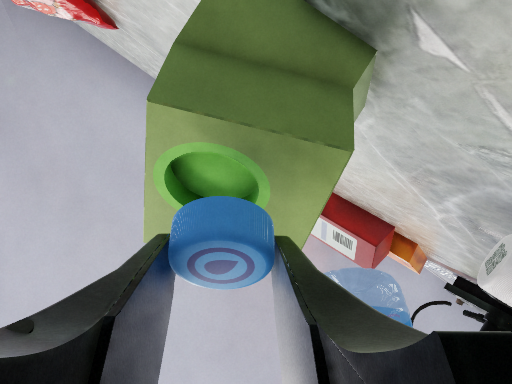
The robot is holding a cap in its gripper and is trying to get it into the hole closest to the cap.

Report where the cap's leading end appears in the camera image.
(223, 229)

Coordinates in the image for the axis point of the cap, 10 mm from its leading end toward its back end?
(221, 255)

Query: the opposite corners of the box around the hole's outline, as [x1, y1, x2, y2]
[164, 151, 258, 216]

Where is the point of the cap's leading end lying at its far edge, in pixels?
(215, 256)

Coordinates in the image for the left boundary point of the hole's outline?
(164, 175)

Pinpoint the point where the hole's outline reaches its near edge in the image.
(218, 153)

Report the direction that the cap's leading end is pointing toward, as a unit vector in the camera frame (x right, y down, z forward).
[0.00, -0.75, 0.66]

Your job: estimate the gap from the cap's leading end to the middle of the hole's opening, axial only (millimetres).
18.7 mm

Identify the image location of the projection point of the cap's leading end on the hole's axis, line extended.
(200, 228)

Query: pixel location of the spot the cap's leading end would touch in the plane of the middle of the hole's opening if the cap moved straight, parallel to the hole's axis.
(232, 186)

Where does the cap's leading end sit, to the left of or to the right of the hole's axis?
Right

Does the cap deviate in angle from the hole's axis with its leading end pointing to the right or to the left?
Left

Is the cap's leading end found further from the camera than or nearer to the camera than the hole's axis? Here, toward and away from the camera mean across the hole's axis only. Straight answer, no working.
Nearer

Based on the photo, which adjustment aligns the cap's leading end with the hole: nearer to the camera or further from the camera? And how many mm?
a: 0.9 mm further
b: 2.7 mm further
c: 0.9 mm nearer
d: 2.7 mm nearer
b
